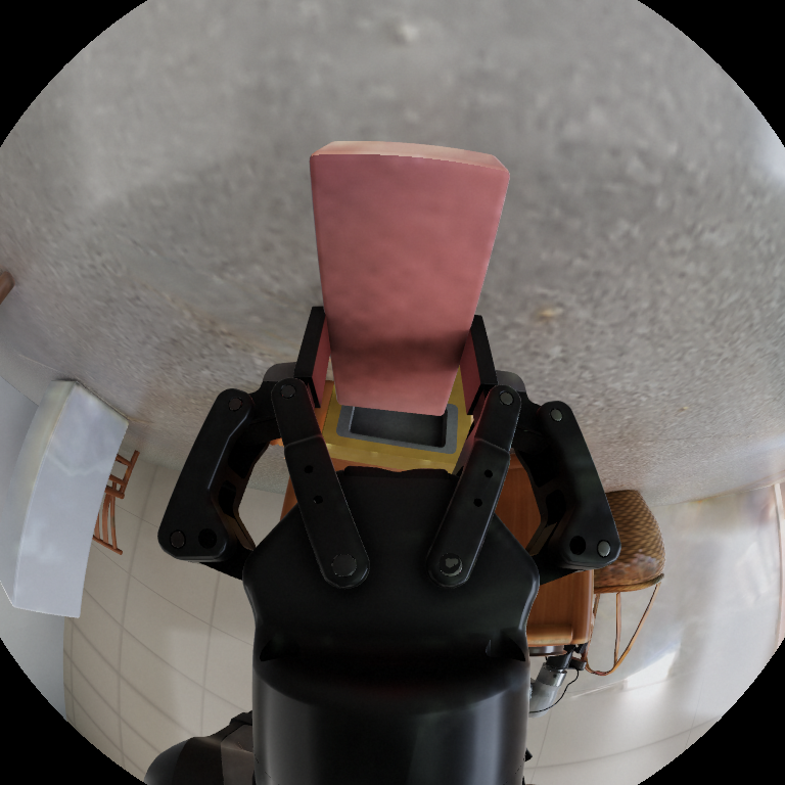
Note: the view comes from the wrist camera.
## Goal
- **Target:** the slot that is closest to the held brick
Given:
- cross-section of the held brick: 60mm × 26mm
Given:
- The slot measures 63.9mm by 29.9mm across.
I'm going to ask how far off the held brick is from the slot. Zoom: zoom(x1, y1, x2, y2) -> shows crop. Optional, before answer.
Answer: zoom(210, 50, 690, 530)
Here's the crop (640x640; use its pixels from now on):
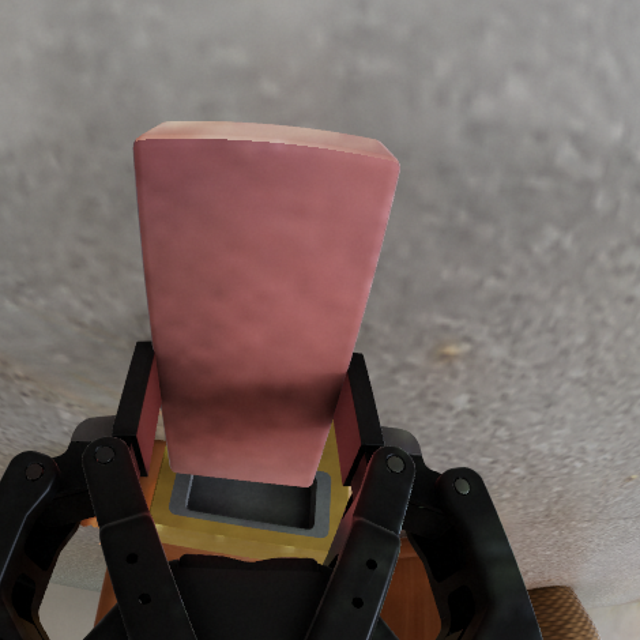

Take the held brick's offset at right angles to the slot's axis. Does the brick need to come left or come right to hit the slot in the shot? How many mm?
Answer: Right, 8.3 mm

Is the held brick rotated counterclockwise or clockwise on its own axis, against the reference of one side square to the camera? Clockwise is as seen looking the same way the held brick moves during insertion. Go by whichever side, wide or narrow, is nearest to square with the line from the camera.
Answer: Clockwise

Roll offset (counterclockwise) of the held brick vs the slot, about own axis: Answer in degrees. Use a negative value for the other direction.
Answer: 1

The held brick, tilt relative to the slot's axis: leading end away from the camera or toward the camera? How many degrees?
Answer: Toward, 6°

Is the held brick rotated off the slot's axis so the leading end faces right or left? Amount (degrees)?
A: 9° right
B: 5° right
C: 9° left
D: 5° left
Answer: B

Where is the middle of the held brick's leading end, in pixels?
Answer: [243, 457]

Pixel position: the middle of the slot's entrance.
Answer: [253, 492]

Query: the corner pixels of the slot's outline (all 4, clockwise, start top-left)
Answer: [195, 456], [317, 476], [314, 530], [183, 509]

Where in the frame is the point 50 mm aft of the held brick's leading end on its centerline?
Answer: [250, 371]

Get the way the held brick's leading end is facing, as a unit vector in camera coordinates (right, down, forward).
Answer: [-0.05, 0.59, 0.80]

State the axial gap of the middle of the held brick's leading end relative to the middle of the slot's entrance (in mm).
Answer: 30.7 mm

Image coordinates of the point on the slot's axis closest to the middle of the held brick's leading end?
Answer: [262, 462]

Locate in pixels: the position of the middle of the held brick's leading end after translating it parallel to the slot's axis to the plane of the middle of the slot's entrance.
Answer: [237, 488]

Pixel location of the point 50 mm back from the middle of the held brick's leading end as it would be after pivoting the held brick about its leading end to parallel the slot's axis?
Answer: [258, 384]

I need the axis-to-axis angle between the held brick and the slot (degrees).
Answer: 7°
